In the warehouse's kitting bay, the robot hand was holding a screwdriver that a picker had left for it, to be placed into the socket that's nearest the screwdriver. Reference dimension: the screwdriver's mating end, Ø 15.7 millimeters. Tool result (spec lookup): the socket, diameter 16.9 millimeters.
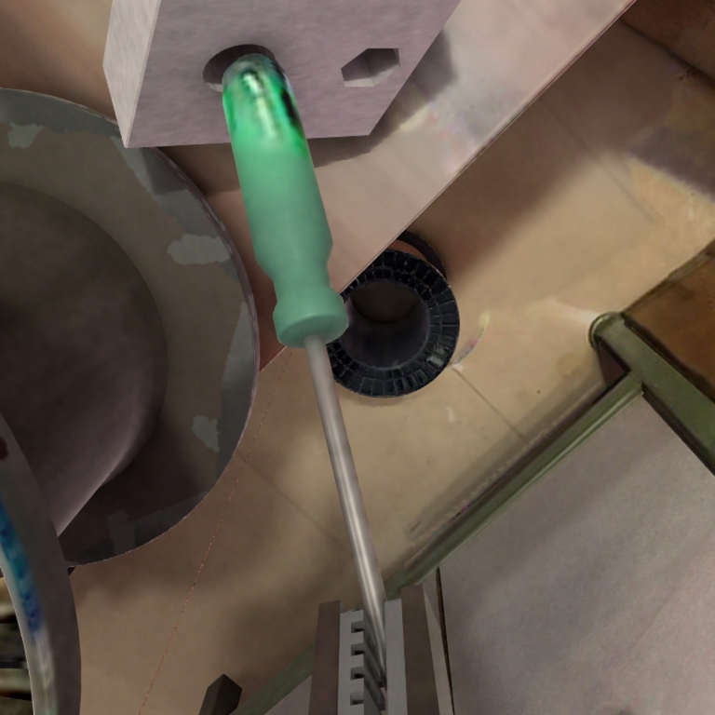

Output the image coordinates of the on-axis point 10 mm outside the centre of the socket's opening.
(251, 107)

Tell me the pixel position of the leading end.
(252, 70)

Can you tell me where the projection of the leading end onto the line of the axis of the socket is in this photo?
(243, 81)

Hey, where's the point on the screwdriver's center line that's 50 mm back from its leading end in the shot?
(298, 263)

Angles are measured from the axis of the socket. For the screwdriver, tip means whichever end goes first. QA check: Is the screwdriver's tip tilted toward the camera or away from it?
The tip is tilted 9° away from the camera.

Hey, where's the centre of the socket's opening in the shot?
(239, 69)

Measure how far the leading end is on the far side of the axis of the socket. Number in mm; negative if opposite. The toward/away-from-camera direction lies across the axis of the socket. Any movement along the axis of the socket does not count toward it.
-2.9

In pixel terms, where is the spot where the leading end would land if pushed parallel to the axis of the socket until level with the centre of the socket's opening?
(248, 58)

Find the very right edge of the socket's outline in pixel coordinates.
(275, 58)

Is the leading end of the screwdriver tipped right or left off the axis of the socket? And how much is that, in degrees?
right, 3°

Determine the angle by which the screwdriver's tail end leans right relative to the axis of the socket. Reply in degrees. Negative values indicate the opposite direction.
-3

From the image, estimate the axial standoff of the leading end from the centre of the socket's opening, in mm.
3.3 mm

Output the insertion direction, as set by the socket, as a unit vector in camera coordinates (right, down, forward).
[-0.30, -0.93, 0.22]
